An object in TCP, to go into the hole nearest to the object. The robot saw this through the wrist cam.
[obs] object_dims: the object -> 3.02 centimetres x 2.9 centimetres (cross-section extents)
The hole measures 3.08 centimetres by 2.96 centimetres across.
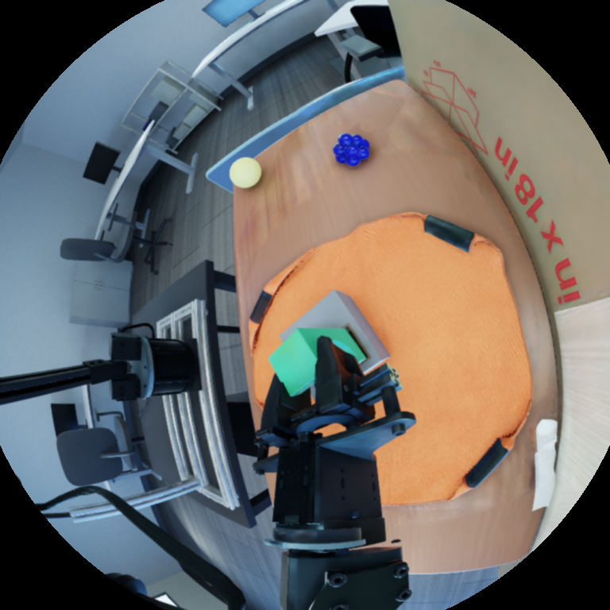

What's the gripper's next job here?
Swing the object's rear end 5° towards the camera, pivoting on its leading end. Turn it 4° clockwise, as seen from its rear end. Shift the object 1.9 mm up in the image. Then slide it straight in.
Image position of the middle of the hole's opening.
[342, 352]
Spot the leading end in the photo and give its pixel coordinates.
[341, 354]
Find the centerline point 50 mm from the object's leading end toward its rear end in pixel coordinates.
[303, 362]
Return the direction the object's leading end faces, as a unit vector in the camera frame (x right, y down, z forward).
[0.59, 0.09, 0.80]
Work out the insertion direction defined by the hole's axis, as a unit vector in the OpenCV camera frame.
[0.52, 0.12, 0.84]
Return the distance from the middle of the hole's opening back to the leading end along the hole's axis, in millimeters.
3.9 mm
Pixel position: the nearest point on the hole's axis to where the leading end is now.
[341, 352]
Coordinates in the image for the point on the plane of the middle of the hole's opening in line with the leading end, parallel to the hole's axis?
[343, 354]
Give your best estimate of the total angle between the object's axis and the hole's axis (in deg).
5°
